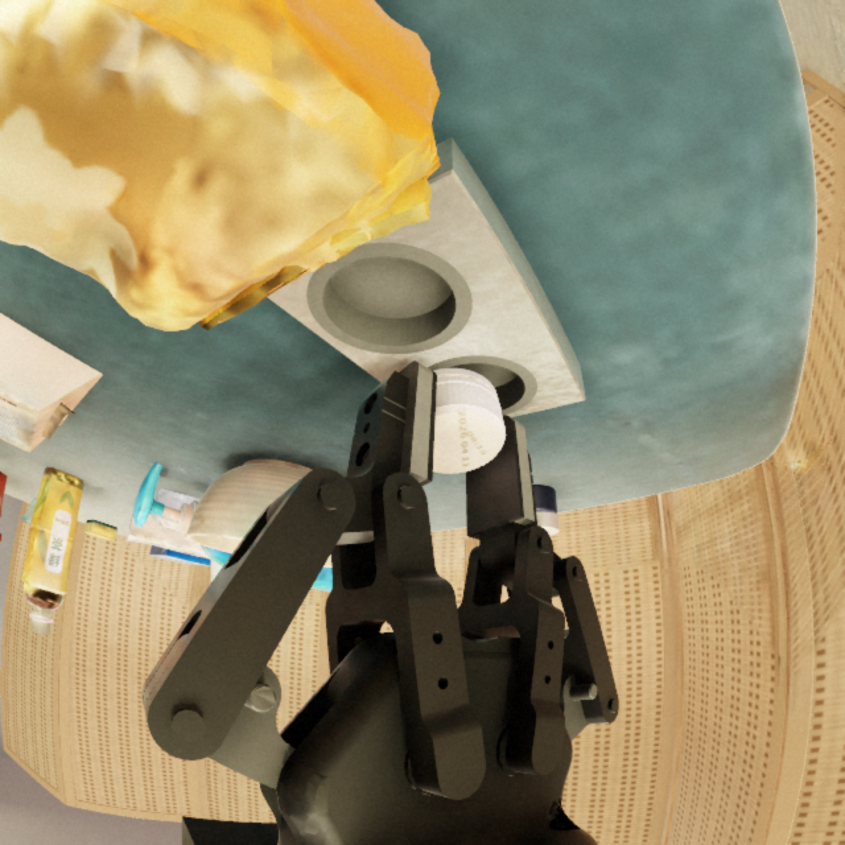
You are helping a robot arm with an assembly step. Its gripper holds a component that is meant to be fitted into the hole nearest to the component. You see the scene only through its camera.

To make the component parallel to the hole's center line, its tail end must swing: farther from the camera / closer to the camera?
farther
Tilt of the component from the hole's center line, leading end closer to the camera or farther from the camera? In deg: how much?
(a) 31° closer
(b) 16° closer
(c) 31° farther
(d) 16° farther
d
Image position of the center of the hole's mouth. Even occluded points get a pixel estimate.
[474, 391]
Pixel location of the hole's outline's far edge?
[473, 414]
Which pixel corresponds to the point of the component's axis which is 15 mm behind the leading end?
[452, 440]
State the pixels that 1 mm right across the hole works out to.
3.0
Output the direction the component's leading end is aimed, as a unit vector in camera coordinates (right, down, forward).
[-0.04, -0.74, 0.67]
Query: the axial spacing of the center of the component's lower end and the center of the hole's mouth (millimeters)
5.3 mm
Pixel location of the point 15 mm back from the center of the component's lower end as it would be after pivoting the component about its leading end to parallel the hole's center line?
[447, 447]
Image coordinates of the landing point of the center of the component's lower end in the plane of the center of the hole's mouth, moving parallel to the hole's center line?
[448, 391]
